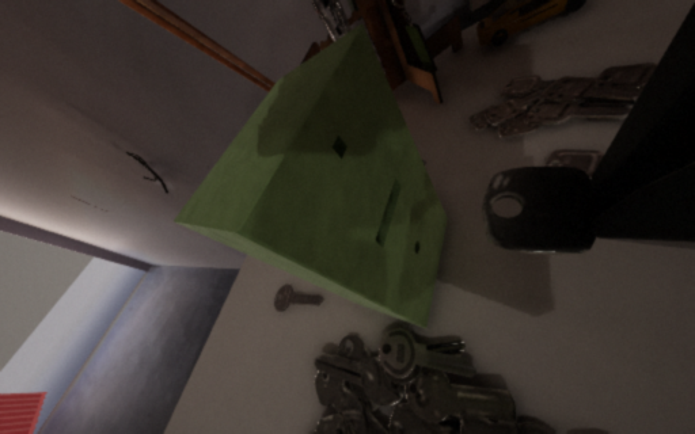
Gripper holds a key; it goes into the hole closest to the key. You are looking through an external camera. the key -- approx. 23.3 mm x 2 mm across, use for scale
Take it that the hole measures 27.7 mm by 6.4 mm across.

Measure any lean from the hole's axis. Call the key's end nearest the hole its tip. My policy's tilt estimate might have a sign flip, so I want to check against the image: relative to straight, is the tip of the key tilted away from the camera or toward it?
The tip is tilted toward the camera.
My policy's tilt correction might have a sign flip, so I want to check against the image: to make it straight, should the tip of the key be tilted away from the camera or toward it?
The tip should be tilted away from the camera.
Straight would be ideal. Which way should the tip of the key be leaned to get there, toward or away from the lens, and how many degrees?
Away from the lens, 5°
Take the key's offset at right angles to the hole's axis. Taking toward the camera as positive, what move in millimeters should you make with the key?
-3 mm
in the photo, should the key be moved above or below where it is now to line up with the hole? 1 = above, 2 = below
2
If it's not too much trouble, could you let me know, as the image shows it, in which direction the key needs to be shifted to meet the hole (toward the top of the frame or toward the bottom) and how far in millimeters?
Toward the bottom of the frame, 2 mm
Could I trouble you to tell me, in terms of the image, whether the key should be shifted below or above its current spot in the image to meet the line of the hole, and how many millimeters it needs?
Below, 2 mm
